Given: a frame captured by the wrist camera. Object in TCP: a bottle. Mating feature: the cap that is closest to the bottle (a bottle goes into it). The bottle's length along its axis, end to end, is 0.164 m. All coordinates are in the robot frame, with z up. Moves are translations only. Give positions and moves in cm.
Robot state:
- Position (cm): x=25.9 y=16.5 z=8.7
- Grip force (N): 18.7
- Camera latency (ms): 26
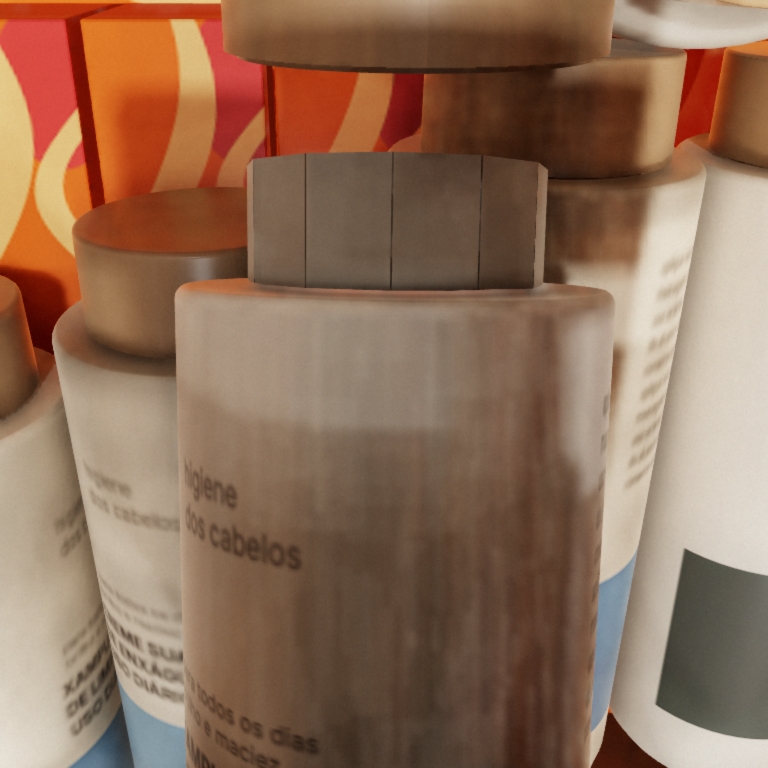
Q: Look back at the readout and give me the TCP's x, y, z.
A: x=25.9 y=16.5 z=8.7
